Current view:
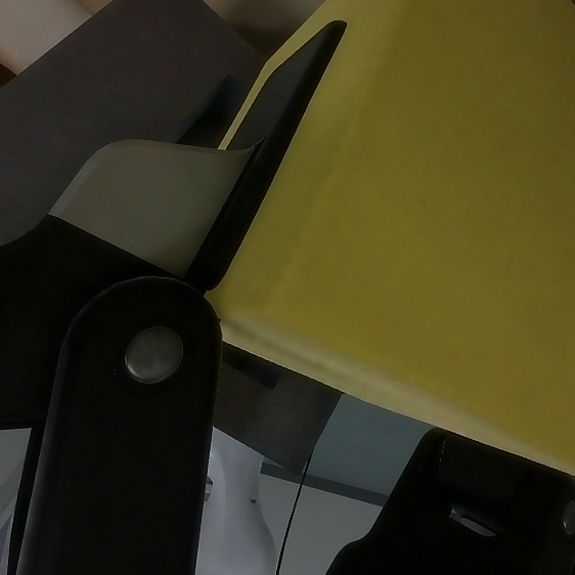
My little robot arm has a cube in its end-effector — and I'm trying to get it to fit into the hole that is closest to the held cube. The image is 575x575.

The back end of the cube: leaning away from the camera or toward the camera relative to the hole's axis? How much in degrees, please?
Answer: Away, 5.3°
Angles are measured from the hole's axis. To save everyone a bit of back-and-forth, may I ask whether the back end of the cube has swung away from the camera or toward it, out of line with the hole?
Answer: Away
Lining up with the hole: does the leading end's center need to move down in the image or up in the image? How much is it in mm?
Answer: Up, 6.2 mm
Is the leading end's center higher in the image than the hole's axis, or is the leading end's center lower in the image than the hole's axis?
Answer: Lower
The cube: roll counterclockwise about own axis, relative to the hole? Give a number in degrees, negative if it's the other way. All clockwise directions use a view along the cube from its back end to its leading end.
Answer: 9.4
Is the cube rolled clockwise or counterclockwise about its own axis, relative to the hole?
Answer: Counterclockwise
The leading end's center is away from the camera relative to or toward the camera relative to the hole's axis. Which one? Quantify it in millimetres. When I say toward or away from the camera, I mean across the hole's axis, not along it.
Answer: Away, 8.6 mm
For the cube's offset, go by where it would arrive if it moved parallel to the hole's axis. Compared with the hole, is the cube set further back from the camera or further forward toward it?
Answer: Further back
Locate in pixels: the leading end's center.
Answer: [314, 232]
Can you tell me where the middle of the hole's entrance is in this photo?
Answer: [249, 227]
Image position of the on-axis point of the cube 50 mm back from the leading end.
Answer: [488, 194]
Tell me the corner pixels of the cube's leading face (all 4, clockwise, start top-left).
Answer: [264, 62], [428, 191], [363, 400], [126, 300]
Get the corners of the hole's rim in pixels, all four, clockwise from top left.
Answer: [228, 72], [380, 209], [271, 392], [55, 253]
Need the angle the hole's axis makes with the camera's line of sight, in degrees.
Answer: 18.1°
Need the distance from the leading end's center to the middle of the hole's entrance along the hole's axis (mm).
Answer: 20.1 mm
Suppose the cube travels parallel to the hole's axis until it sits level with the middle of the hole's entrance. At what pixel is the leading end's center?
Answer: [284, 240]
